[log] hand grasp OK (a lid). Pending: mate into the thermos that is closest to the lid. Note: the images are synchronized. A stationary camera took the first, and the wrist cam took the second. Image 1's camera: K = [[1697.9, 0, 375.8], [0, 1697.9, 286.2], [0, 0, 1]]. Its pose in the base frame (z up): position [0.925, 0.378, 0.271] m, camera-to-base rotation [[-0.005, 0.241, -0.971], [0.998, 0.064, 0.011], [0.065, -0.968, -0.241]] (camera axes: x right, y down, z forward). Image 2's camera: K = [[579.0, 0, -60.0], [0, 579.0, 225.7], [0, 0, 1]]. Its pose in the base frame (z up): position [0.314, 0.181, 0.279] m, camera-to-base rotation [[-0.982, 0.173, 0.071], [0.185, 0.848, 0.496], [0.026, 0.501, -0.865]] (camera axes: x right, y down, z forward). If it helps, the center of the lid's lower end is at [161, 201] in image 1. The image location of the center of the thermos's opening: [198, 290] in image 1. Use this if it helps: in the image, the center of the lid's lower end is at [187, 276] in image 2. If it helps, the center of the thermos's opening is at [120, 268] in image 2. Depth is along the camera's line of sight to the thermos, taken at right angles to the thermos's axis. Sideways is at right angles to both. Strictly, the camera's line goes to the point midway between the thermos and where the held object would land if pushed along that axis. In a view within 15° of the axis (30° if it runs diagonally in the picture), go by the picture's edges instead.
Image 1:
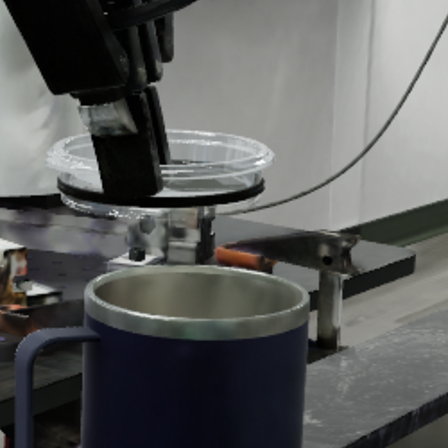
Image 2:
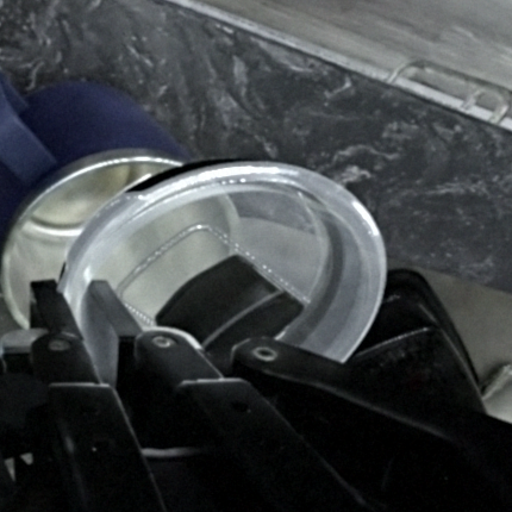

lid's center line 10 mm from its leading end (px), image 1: [161, 177]
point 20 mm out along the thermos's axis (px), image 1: [200, 241]
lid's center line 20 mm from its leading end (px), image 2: [215, 315]
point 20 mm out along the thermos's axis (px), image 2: [137, 300]
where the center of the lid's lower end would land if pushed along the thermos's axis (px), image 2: [150, 223]
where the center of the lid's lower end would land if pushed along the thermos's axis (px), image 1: [158, 281]
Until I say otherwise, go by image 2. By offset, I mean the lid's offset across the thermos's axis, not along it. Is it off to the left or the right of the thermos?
right
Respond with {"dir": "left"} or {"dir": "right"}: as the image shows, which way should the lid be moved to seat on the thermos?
{"dir": "left"}
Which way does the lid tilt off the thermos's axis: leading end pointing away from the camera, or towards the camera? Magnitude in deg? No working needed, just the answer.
away, 2°
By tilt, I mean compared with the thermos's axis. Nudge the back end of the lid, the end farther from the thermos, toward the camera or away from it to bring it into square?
Away from it
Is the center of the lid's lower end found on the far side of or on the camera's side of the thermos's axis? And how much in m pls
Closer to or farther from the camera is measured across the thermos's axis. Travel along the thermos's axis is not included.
camera's side, 0.012 m
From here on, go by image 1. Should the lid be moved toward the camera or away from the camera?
toward the camera
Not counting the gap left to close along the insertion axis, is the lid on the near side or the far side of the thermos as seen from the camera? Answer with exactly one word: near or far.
far
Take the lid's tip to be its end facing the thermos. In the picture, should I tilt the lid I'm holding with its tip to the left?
Yes
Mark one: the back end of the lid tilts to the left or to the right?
left
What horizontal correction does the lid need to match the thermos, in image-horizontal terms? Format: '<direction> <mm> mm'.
right 16 mm
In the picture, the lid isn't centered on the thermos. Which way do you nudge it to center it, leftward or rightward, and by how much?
Rightward, 16 mm
